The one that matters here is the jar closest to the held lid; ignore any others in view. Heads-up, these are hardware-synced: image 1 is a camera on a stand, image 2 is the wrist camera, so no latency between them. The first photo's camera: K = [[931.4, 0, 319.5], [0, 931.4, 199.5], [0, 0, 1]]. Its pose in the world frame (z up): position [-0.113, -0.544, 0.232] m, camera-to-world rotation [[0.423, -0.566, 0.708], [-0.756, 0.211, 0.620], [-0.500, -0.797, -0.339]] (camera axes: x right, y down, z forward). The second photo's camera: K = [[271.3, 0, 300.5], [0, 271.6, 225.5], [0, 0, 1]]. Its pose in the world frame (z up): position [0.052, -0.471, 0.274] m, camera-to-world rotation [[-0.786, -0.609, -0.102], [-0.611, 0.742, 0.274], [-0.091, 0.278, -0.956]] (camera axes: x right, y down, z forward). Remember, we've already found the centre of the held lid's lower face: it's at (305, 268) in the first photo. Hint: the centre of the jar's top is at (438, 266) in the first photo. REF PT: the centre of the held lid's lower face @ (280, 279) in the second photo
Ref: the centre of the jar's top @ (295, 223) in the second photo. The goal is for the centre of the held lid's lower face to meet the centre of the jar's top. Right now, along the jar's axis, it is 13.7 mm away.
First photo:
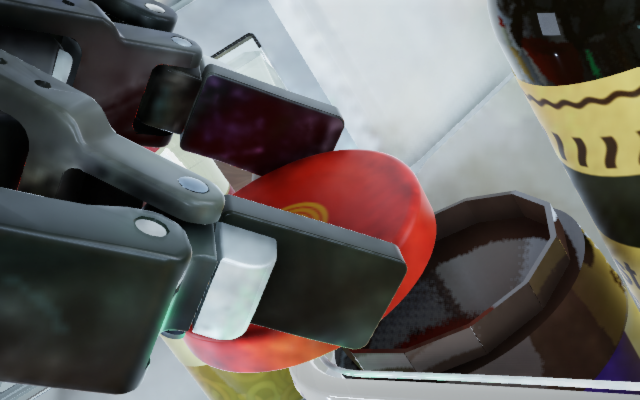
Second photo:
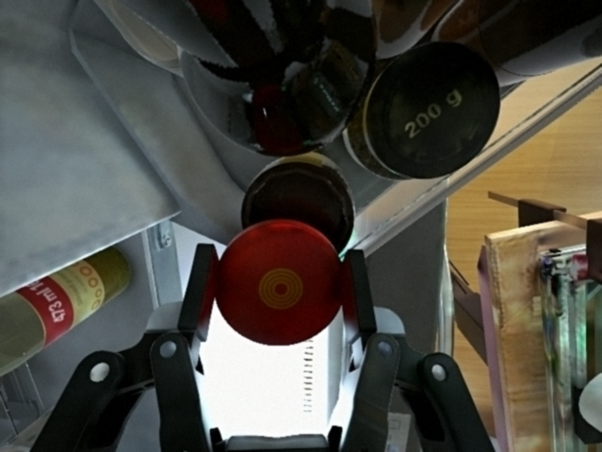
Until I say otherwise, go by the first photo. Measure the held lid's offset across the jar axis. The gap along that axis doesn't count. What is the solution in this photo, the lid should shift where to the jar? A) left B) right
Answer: B
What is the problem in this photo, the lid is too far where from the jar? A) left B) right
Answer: A
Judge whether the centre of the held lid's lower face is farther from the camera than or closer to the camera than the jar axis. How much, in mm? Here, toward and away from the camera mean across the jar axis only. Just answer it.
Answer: Farther, 7 mm
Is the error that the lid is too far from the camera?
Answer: Yes
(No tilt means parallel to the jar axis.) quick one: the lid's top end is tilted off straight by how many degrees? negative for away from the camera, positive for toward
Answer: +10°
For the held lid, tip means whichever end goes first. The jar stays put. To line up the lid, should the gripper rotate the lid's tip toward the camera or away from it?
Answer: Rotate the tip 10° toward the camera.
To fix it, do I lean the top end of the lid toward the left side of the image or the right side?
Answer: Left side
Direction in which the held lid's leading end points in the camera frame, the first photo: [0.41, 0.76, 0.50]
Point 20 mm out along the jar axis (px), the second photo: (290, 235)
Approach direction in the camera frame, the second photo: [0.09, -0.28, 0.96]
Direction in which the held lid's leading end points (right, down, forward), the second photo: [-0.08, -0.21, 0.97]
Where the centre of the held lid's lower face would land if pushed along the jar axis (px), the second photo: (284, 268)
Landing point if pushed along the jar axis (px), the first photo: (335, 313)
